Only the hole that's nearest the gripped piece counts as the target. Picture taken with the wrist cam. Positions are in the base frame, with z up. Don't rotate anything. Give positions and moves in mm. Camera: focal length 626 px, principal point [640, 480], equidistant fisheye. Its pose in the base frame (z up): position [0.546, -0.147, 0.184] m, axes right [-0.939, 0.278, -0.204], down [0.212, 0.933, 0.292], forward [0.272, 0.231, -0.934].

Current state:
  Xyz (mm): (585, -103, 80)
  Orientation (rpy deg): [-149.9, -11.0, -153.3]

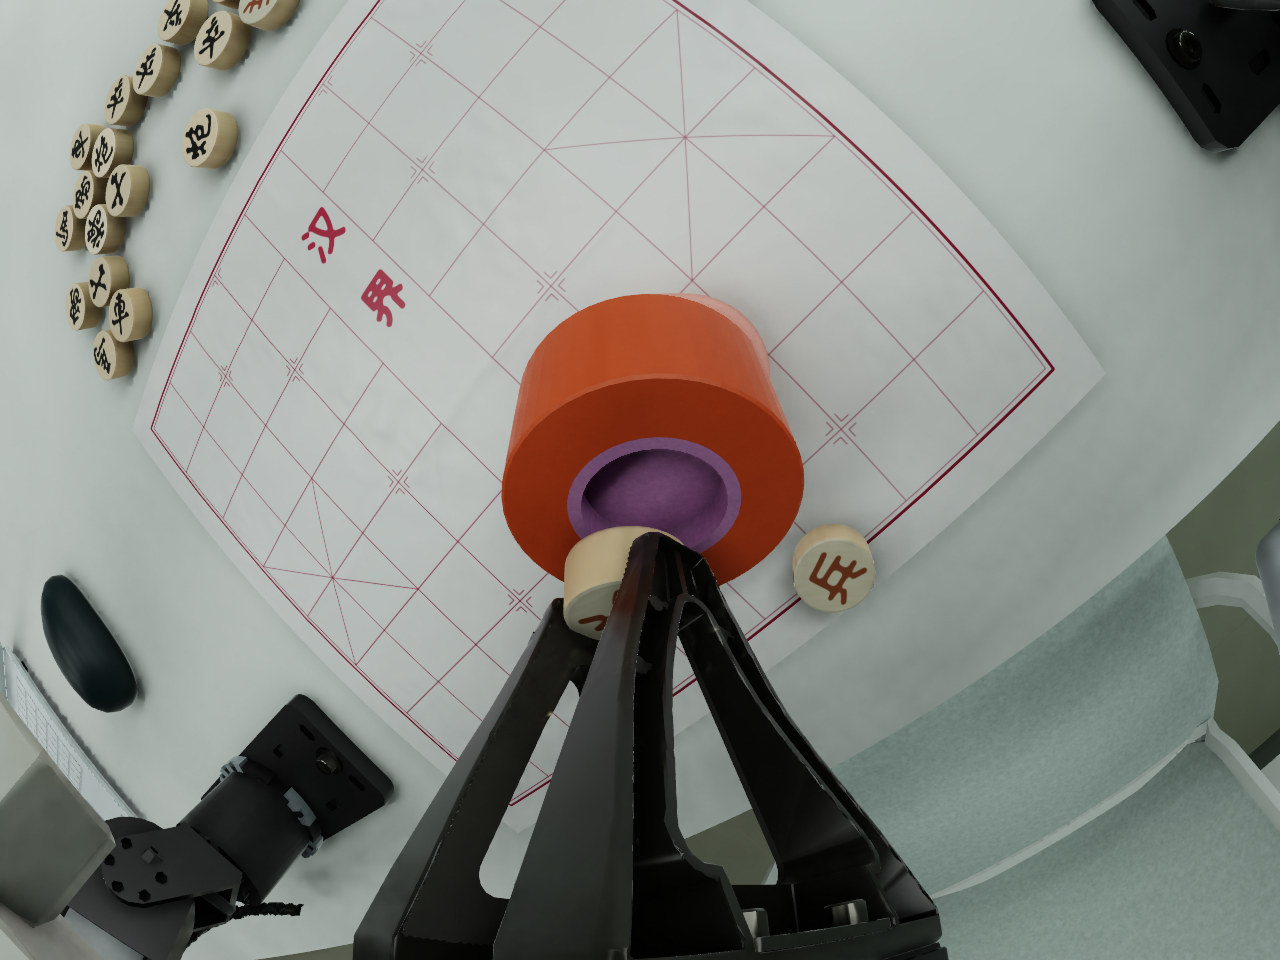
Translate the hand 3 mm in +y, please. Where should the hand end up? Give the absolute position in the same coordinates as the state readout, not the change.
(585, -100, 80)
